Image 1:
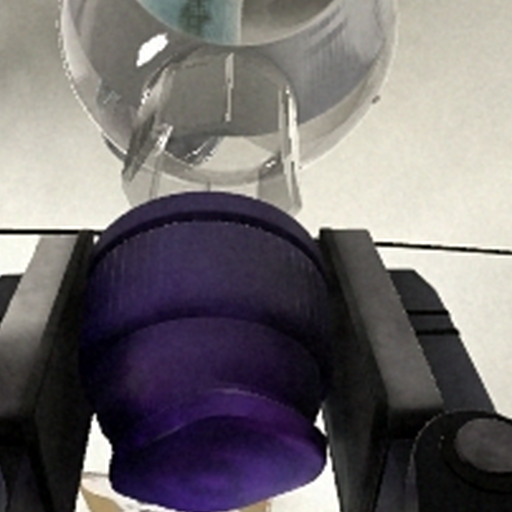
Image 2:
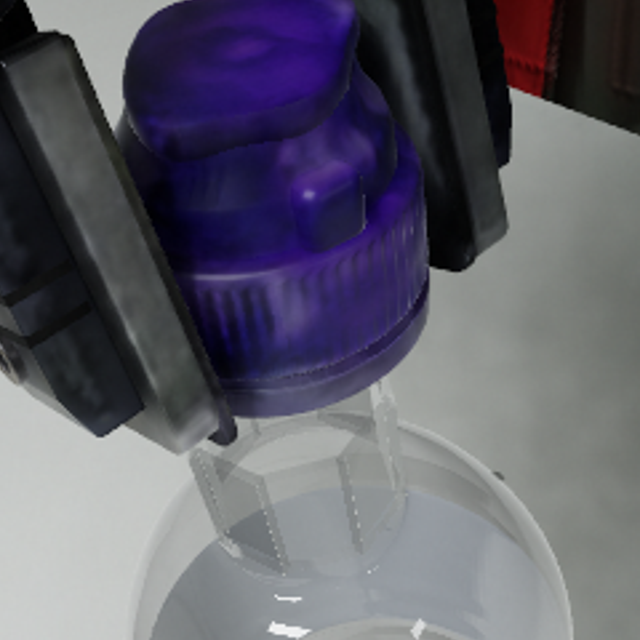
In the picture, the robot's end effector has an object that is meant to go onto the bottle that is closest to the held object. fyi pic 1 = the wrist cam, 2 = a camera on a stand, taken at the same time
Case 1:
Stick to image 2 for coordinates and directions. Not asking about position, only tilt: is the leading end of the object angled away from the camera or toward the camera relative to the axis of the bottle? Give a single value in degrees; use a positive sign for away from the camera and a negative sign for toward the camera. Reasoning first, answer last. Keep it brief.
If it were straight, the object would be seen about 49° from end-on
It's seen about 51° from end-on
Its rear end leans 51 - 49 = 2° away from the camera, so its leading end points toward the camera
Answer: -2
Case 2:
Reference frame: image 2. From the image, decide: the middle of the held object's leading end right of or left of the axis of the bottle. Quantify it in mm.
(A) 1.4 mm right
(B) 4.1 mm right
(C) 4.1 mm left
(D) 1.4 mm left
A
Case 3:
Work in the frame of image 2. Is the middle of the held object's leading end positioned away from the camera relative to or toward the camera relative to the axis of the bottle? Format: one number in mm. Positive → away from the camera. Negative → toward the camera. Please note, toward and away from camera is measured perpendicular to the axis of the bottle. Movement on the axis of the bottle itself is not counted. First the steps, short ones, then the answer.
Image 2: leading end at [274, 311], bottle at [282, 394]
Image 1: leading end at [206, 282], bottle at [212, 195]
Let g be the gap along the axis, d the offset away from image 2's camera, and s the offset to the right in image 2
s ≈ 1.4 mm
In image 2 it looks 8.7 mm out along the axis: 0.69 g + 0.72 d - 0.01 s = 8.7
In image 1 it looks 11.7 mm out along the axis: 0.65 g - 0.68 d + 0.34 s = 11.7
Solving: g = 14.9 mm, d = -2.2 mm
Answer: -2.2
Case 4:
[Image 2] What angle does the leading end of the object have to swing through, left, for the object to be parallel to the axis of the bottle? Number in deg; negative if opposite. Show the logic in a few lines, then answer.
Leading end at [274, 311]
20 mm back along its center line: [245, 139]
If it were straight, that would be at [234, 147]
The difference has a component of 12.1 px right
At about 11.12 px/mm, that's 12.1 / 11.12 = 1.1 mm
Its rear end leans asin(1.1 / 20) = 3° that way, so its leading end points left
Answer: -3
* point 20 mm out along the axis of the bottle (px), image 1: [203, 298]
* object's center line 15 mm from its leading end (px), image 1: [207, 375]
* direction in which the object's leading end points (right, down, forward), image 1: [-0.03, -0.78, 0.63]
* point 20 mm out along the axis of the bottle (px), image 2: [248, 264]
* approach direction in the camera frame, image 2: [0.22, 0.59, 0.78]
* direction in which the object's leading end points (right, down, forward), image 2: [0.17, 0.64, 0.75]
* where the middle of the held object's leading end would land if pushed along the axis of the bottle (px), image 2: [297, 405]
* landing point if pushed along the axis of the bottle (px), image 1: [212, 209]
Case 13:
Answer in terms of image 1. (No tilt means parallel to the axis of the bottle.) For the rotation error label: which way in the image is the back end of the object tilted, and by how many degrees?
Right, 4°
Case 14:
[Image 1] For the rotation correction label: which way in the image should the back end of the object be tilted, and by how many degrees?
Left, 4°
